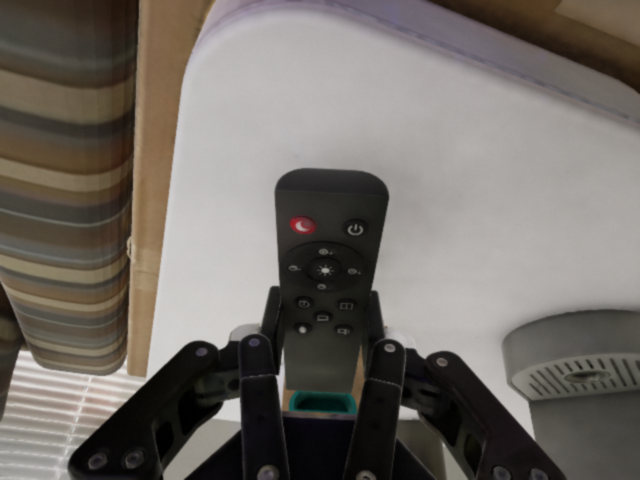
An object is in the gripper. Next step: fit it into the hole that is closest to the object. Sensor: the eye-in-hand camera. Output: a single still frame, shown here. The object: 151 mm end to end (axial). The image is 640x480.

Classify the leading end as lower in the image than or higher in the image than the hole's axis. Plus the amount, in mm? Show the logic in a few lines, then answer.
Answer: Leading end at (319, 381), hole at (323, 399)
Gap along the axis ≈ 47.0 mm
Pushed straight in, it lands at (318, 401)
Its miss has a component of 2.2 px toward the bottom of the picture
Scale that way ≈ 1.54 px/mm
Offset = 2.2 / 1.54 = 1.4 mm
So: lower, 1.4 mm
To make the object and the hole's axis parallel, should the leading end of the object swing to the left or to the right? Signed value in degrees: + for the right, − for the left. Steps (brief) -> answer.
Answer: Leading end at (319, 381)
50 mm back along its center line: (322, 336)
If it were straight, that would be at (320, 351)
The difference has a component of 1.5 px to the right
At about 2.02 px/mm, that's 1.5 / 2.02 = 0.7 mm
Its tail end leans asin(0.7 / 50) = 1° that way, so its leading end points to the left
So: 1
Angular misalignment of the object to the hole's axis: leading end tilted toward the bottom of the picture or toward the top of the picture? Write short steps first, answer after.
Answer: Leading end at (319, 381)
50 mm back along its center line: (322, 336)
If it were straight, that would be at (320, 351)
The difference has a component of 15.8 px toward the top of the picture
At about 1.95 px/mm, that's 15.8 / 1.95 = 8.1 mm
Its tail end leans asin(8.1 / 50) = 9° that way, so its leading end points toward the bottom of the picture
So: down
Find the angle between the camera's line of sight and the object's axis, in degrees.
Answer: 25 degrees
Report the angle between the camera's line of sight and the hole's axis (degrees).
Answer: 14 degrees
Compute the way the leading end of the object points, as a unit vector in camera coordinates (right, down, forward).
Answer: [-0.03, 0.68, 0.73]
